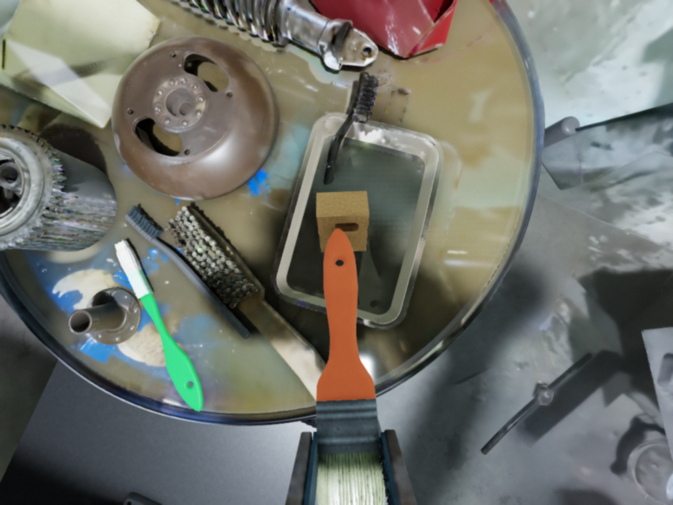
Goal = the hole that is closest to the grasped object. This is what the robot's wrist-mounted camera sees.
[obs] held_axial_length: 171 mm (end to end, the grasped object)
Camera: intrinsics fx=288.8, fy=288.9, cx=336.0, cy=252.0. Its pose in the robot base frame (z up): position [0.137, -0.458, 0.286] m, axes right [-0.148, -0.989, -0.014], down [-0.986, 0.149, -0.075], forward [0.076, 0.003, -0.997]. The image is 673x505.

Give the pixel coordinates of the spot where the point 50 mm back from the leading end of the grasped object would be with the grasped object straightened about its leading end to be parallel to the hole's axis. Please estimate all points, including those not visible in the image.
(339, 291)
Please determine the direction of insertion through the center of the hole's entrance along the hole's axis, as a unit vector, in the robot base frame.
[0.87, -0.10, -0.48]
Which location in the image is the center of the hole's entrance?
(346, 227)
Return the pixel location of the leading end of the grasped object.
(337, 229)
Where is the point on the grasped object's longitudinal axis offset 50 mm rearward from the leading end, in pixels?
(341, 296)
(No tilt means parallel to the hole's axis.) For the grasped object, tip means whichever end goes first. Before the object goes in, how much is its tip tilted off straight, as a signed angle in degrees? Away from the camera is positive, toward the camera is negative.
-11°
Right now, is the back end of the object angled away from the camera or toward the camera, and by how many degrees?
Away from the camera, 11 degrees
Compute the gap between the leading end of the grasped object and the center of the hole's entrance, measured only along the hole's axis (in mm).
1.4 mm
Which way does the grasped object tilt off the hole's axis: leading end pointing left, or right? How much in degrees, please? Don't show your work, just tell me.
left, 1°
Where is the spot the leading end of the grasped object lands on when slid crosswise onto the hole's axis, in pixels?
(346, 229)
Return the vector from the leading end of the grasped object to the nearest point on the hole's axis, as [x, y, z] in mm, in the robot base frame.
[-0.5, -6.1, 0.3]
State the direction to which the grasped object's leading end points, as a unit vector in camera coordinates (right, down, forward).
[-0.04, -0.93, 0.37]
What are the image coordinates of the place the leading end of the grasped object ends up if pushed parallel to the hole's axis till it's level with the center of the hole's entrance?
(337, 228)
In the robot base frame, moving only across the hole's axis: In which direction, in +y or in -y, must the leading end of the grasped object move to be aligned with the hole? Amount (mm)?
-y, 6.1 mm
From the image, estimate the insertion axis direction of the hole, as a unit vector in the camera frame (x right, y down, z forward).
[-0.02, -0.84, 0.54]
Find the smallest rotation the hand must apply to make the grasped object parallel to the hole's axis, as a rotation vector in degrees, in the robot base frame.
[1, 11, -1]
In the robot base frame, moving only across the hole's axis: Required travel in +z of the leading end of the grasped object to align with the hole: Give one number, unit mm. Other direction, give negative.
0.3
